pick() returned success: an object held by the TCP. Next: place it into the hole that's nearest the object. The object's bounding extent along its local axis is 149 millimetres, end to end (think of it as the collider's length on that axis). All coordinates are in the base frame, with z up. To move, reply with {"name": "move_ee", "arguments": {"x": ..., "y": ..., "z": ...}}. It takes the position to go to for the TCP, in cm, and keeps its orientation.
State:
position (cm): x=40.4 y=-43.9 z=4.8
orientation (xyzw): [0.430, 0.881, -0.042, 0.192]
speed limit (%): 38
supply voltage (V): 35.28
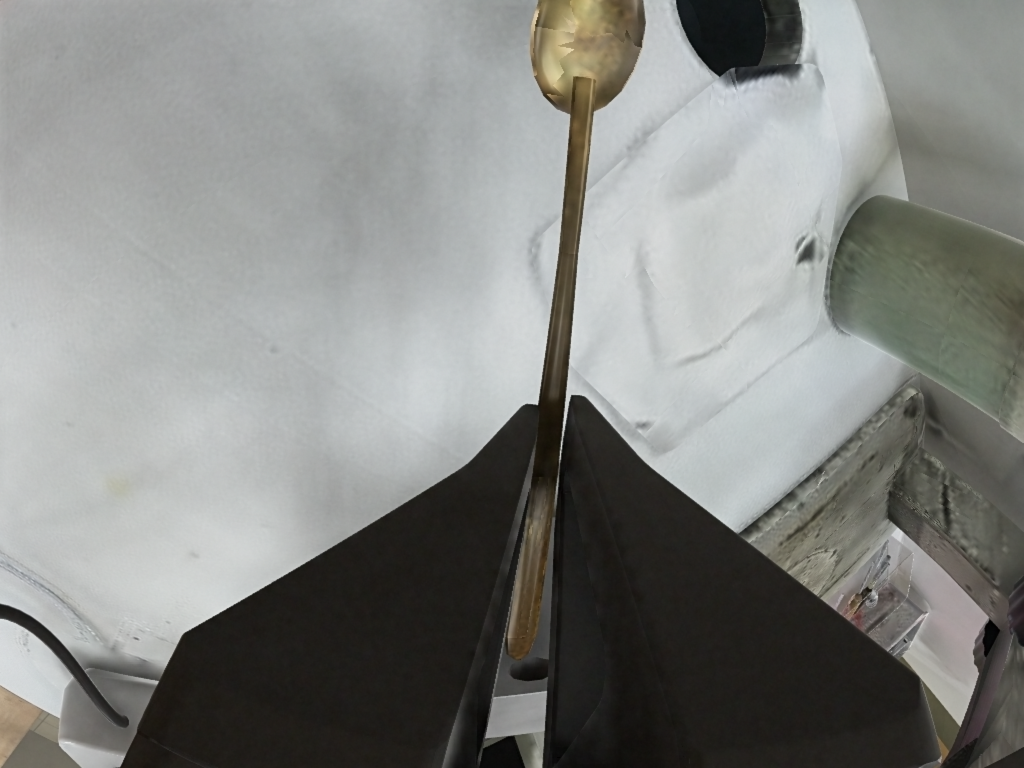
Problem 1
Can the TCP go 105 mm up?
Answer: {"name": "move_ee", "arguments": {"x": 40.4, "y": -43.9, "z": 15.3}}
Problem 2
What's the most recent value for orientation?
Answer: [0.430, 0.881, -0.042, 0.192]
